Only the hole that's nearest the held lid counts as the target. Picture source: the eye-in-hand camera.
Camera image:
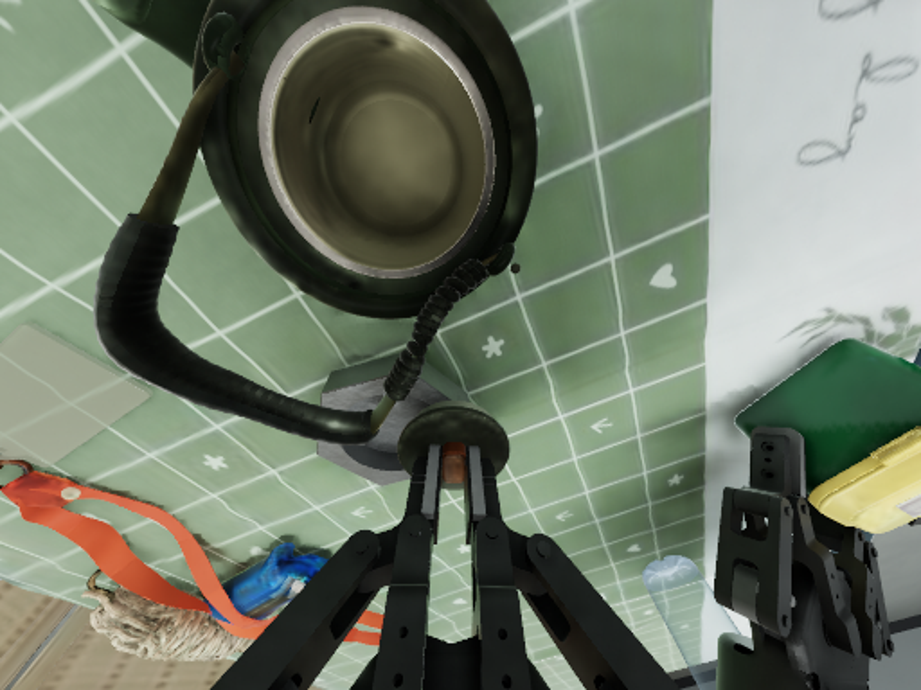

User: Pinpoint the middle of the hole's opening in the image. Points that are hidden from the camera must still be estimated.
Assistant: (393, 435)
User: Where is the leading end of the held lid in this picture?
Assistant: (454, 434)
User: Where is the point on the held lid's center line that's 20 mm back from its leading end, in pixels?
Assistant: (453, 463)
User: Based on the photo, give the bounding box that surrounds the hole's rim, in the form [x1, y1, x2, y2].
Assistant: [337, 394, 446, 470]
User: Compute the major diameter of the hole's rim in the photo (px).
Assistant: 109 px
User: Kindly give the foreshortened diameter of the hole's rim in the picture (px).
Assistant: 77 px
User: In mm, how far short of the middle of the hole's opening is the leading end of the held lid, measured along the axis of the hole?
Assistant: 4 mm
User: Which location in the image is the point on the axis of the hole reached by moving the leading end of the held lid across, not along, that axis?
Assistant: (392, 441)
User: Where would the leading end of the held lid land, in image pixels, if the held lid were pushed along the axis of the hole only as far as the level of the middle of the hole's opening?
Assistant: (453, 428)
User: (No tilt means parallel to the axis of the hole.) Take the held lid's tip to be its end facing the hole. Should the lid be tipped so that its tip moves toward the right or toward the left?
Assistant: Its tip should move toward the left.
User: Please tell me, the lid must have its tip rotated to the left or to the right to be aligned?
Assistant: To the left.
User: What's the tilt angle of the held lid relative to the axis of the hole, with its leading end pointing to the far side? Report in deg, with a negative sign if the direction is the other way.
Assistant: +0.9
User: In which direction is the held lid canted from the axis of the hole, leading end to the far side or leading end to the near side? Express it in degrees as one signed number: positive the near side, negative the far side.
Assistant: -0.9
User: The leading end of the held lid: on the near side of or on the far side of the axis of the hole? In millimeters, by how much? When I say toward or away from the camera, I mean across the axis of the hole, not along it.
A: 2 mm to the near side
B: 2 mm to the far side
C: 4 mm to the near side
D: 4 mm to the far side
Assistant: C
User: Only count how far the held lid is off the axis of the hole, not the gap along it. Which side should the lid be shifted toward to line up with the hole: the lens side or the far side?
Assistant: the far side
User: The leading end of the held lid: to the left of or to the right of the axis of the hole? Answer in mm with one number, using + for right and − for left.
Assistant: +34
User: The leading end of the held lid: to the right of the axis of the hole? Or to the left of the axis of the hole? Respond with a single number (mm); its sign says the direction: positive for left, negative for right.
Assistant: -34
